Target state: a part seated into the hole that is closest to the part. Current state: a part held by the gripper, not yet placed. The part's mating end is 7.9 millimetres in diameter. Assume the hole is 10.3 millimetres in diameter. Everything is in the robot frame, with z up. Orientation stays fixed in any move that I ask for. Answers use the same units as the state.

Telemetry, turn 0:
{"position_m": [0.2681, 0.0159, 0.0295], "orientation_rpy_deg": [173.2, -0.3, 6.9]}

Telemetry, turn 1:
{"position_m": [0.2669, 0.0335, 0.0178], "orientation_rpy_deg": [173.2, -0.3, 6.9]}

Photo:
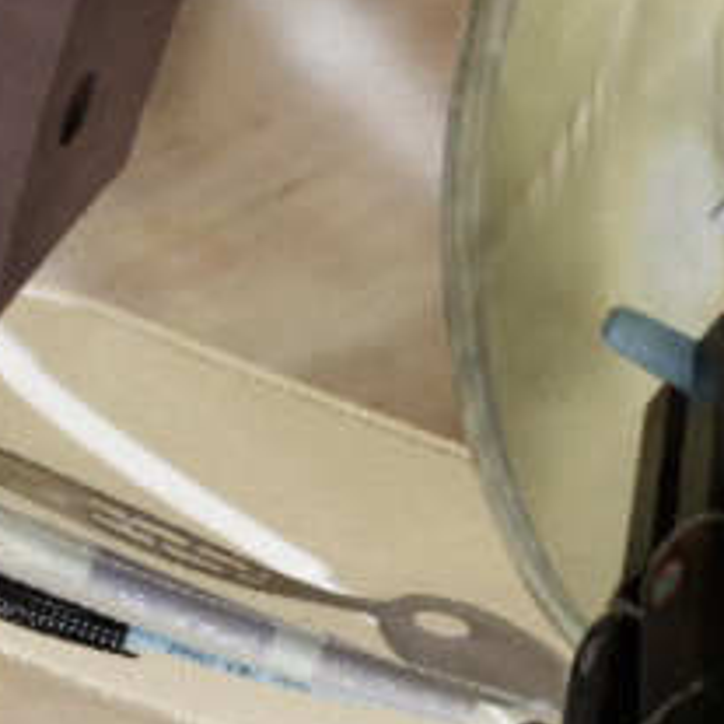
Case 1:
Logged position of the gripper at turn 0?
[0.2681, 0.0159, 0.0295]
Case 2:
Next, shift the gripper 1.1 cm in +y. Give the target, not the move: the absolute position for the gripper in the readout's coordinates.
[0.2669, 0.0445, 0.0178]
